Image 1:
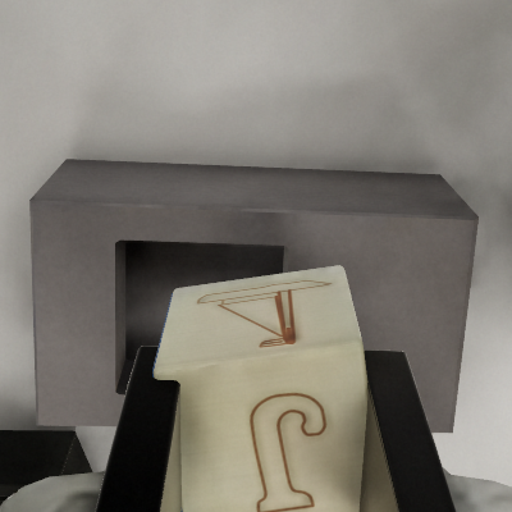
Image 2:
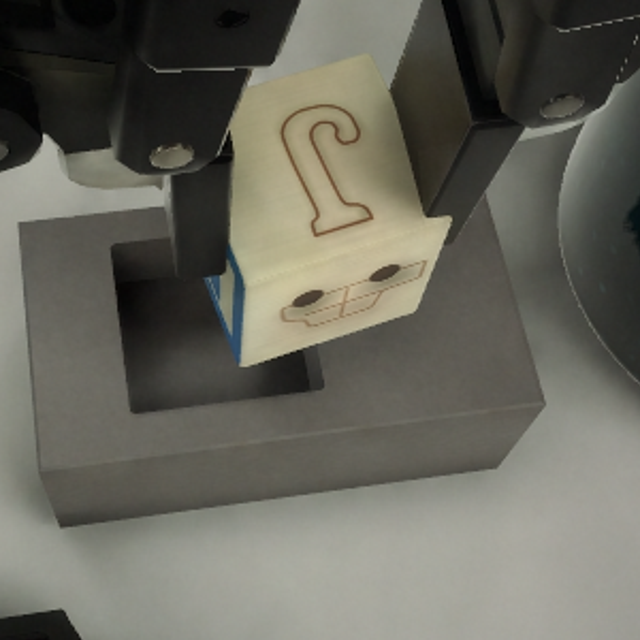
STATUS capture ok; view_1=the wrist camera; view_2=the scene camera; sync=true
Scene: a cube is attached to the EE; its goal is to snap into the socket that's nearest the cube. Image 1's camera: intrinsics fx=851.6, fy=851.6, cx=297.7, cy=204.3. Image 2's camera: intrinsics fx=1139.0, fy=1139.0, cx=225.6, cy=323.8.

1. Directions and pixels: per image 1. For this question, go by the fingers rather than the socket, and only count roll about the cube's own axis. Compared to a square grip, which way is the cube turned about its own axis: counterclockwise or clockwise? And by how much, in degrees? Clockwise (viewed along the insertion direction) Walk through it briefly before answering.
Across its leading end, its midline runs from (186, 363) to (353, 339)
Square in the fingers, that would run from (185, 349) to (353, 353)
So it's rolled about 10° counterclockwise
=> 10° counterclockwise
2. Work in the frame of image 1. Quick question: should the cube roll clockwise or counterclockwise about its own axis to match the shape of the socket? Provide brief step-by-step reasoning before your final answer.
Across its leading end, its midline runs from (186, 363) to (353, 339)
Matched to the socket, that would run from (185, 348) to (353, 354)
So it's rolled about 11° counterclockwise
=> clockwise
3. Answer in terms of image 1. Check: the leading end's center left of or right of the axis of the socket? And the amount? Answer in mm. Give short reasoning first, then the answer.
Leading end at (270, 351), socket at (200, 321)
Gap along the axis ≈ 14.1 mm
Pushed straight in, it lands at (267, 319)
Its miss has a component of 67.3 px right
Scale that way ≈ 5.23 px/mm
Offset = 67.3 / 5.23 = 12.9 mm
=> 12.9 mm right
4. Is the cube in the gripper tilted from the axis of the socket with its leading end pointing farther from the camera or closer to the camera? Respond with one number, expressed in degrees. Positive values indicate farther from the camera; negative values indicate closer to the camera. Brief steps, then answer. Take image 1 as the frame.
If it were straight, the cube would be seen about 26° from end-on
It's seen about 27° from end-on
Its tail end leans 27 - 26 = 1° farther from the camera, so its leading end points closer to the camera
=> -1
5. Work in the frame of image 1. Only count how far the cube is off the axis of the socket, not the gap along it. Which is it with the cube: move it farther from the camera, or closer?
Move it farther from the camera, 0.8 mm.
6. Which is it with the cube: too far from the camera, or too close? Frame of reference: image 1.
Too close to the camera, 0.8 mm.
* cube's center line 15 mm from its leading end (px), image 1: (270, 395)
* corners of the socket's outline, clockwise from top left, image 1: (115, 239), (289, 245), (280, 398), (115, 394)
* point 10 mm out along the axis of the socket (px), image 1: (197, 344)
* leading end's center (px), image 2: (295, 261)
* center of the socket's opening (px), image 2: (214, 314)
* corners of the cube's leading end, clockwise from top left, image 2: (177, 211), (347, 160), (417, 312), (238, 370)
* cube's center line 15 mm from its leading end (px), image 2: (302, 214)
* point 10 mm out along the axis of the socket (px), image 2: (215, 287)
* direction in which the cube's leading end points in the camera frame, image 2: [-0.01, 0.40, 0.91]
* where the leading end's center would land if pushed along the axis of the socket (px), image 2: (288, 300)
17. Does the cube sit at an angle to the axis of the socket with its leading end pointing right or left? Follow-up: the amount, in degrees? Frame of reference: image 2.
1° right
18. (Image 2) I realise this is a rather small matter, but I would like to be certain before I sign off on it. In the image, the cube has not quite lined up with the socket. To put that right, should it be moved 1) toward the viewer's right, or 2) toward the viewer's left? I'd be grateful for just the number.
2
